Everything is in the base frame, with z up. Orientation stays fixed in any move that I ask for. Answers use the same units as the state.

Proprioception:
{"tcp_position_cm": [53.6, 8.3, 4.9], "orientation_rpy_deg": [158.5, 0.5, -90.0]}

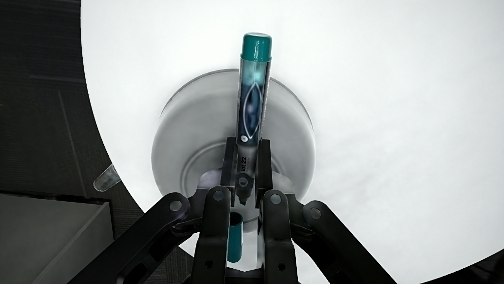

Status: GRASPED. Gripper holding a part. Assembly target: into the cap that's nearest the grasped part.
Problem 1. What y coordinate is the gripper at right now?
8.3 cm
